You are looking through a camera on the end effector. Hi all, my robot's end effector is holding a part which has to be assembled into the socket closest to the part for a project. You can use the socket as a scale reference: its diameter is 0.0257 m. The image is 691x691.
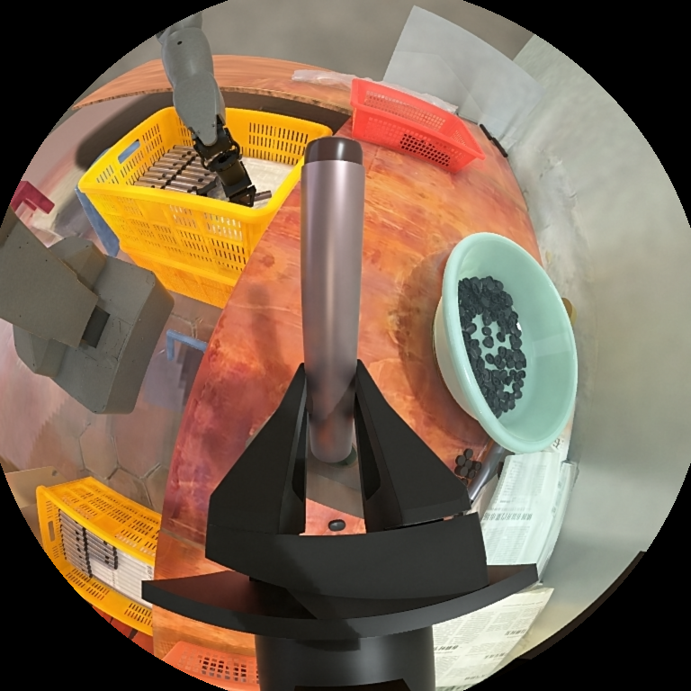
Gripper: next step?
Swing the part's tail end 15° right and 13° to the far side, pivoting on its leading end. Shift the part 3 mm right and 7 mm to the far side. Then guide it straight in.
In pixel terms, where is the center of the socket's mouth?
[336, 450]
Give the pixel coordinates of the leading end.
[331, 446]
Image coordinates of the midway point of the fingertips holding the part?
[330, 369]
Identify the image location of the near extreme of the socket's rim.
[330, 463]
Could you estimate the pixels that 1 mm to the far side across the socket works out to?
1.0
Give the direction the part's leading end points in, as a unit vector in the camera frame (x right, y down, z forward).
[-0.03, 0.89, 0.45]
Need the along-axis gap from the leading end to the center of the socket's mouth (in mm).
6 mm
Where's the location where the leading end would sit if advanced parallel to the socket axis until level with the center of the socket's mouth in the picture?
[328, 454]
